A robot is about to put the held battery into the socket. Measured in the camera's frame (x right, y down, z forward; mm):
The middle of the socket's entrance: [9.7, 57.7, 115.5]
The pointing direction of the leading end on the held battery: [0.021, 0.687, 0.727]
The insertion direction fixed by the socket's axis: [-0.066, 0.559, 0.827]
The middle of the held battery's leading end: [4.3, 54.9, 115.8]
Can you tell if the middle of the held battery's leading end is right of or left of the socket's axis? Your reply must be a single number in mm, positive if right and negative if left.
-5

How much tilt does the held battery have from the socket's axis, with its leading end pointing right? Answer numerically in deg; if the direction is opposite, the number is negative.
5

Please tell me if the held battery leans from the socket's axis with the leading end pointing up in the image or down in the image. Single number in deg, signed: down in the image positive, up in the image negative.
9

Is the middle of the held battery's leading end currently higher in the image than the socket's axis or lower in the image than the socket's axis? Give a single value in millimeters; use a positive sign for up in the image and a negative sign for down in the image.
3
